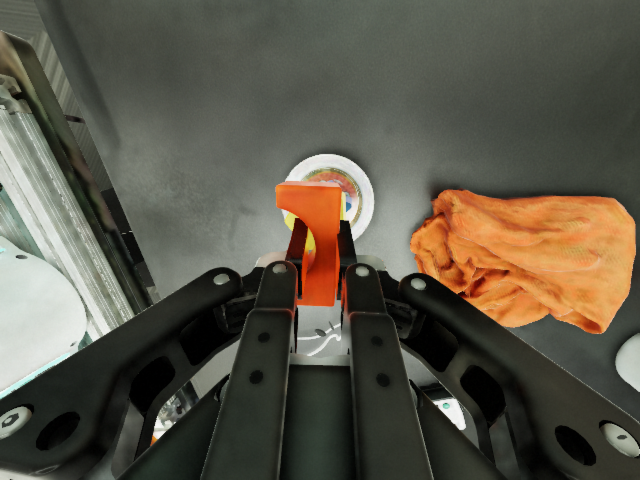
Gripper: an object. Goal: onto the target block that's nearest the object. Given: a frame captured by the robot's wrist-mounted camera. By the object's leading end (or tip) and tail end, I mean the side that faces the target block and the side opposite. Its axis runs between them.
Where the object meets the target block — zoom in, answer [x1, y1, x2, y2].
[240, 160, 380, 300]
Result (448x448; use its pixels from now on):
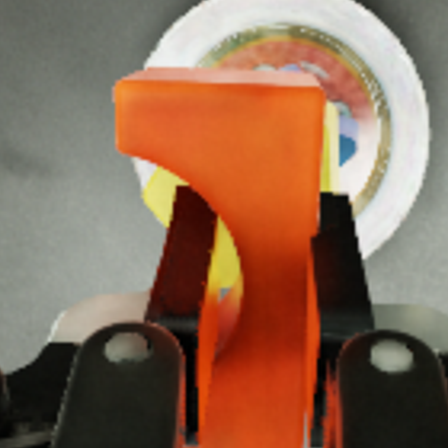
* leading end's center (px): [225, 236]
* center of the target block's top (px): [241, 192]
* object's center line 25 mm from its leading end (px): [217, 281]
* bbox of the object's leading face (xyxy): [145, 65, 315, 387]
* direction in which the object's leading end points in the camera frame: [0.02, -0.30, 0.95]
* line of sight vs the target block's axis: 15 degrees

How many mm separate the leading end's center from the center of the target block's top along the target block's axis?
Hard to tell from nearly end-on: roughly 9 to 26 mm. A look from the side would help.
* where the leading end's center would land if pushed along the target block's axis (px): [237, 218]

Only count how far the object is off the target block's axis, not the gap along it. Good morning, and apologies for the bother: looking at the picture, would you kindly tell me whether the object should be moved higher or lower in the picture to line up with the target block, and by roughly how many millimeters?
Higher, by 5 mm

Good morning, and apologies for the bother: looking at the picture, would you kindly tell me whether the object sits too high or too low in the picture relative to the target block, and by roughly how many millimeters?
Too low, by 5 mm

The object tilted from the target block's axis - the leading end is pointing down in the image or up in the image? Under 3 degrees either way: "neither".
neither

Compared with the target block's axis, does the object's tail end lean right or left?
right
